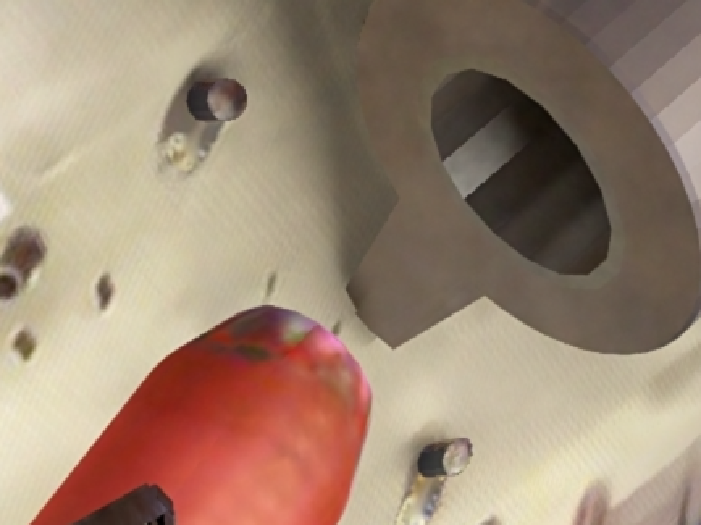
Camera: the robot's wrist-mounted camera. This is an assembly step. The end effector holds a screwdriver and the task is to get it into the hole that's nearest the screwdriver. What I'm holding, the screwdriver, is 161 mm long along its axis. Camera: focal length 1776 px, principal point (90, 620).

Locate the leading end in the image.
(318, 347)
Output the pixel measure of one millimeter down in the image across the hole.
9.7
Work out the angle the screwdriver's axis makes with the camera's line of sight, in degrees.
68.6°
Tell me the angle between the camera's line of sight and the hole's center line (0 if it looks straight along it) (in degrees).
58.7°
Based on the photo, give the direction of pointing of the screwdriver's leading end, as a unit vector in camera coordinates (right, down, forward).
[0.60, -0.78, 0.17]
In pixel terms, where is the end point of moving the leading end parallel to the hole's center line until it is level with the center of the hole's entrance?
(531, 162)
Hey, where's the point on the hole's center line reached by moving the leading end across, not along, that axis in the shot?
(308, 357)
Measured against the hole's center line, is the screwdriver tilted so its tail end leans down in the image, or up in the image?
down
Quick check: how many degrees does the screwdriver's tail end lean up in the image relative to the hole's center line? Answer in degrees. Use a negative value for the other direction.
-11.0
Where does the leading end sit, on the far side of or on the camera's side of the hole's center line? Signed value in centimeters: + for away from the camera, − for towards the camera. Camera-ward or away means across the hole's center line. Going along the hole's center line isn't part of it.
-0.36
